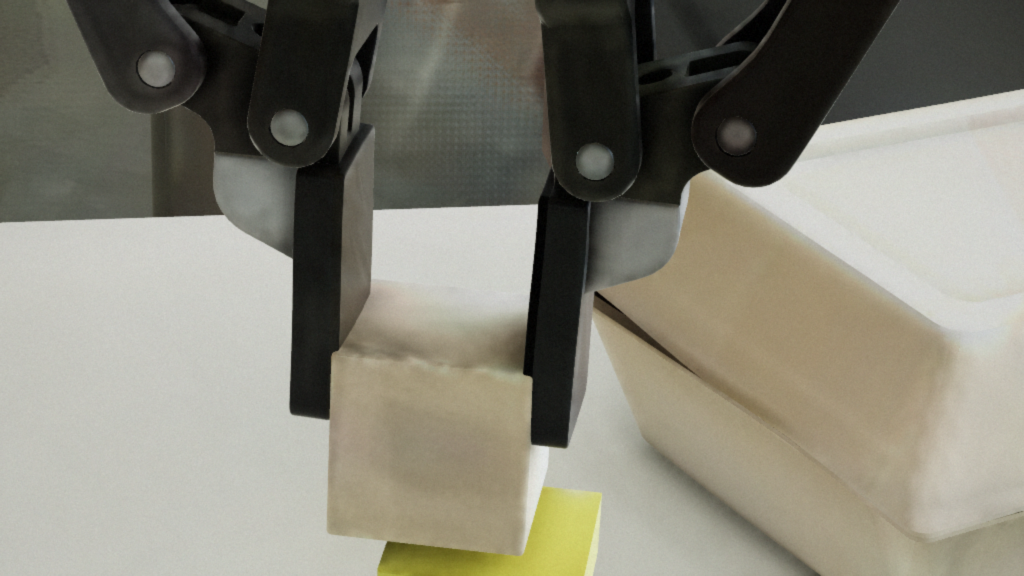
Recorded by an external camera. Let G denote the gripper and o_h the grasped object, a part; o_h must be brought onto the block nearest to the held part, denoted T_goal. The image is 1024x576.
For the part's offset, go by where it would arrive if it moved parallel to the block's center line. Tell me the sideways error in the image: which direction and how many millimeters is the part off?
Left, 7.9 mm
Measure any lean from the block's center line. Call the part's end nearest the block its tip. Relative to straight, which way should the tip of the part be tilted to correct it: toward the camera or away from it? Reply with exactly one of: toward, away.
away
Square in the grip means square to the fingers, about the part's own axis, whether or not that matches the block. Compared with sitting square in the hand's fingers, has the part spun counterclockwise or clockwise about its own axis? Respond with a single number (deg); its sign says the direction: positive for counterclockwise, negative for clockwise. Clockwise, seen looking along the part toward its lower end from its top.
+1
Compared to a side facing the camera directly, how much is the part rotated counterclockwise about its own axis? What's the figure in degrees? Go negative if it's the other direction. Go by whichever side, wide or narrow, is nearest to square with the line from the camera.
-8
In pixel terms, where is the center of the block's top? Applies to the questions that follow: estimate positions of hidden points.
[492, 529]
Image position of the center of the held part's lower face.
[440, 501]
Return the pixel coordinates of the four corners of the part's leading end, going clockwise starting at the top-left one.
[362, 448], [548, 469], [523, 558], [325, 536]
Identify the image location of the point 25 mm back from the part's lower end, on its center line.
[447, 345]
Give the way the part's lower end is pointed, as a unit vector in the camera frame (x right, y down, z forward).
[-0.05, 0.92, 0.39]
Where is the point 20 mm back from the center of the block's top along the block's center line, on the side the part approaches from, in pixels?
[499, 410]
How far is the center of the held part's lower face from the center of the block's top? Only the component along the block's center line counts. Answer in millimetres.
4.1 mm
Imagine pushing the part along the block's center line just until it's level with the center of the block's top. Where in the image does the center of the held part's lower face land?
[439, 525]
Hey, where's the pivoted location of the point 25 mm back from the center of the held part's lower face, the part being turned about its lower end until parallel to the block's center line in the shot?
[446, 350]
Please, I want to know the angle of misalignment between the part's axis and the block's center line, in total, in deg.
3°
